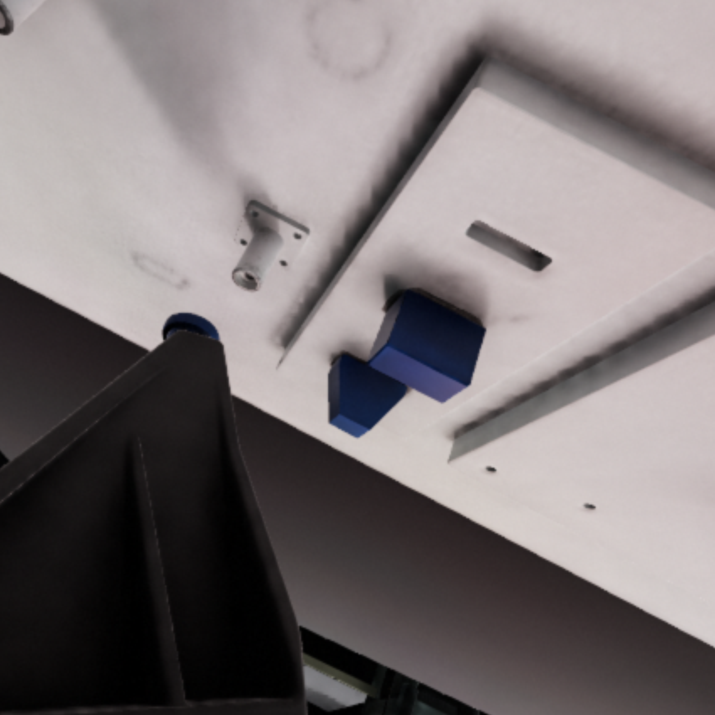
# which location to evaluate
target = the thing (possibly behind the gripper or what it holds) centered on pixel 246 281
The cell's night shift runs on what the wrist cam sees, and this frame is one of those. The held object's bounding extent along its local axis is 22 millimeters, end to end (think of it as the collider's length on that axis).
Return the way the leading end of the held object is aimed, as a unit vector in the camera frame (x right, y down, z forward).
[0.26, -0.77, 0.58]

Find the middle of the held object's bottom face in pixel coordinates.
[192, 331]

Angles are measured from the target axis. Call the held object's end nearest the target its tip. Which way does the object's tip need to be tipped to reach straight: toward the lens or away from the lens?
Toward the lens, by 10°.

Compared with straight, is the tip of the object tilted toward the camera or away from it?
The tip is tilted 10° away from the camera.

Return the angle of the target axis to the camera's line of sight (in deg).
55°

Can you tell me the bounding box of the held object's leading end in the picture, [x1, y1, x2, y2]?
[165, 311, 220, 350]

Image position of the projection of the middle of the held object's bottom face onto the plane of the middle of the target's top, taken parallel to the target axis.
[220, 282]

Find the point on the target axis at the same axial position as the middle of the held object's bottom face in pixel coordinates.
[218, 331]

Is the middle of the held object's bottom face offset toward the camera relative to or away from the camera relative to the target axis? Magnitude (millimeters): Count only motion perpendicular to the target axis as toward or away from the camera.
away, 6.1 mm

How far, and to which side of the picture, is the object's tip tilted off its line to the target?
7° to the left

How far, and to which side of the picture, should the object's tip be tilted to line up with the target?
7° to the right

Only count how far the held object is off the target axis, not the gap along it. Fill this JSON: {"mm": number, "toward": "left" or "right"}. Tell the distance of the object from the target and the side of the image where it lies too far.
{"mm": 5.4, "toward": "left"}

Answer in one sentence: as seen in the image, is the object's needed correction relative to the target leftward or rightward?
Its needed correction is rightward.
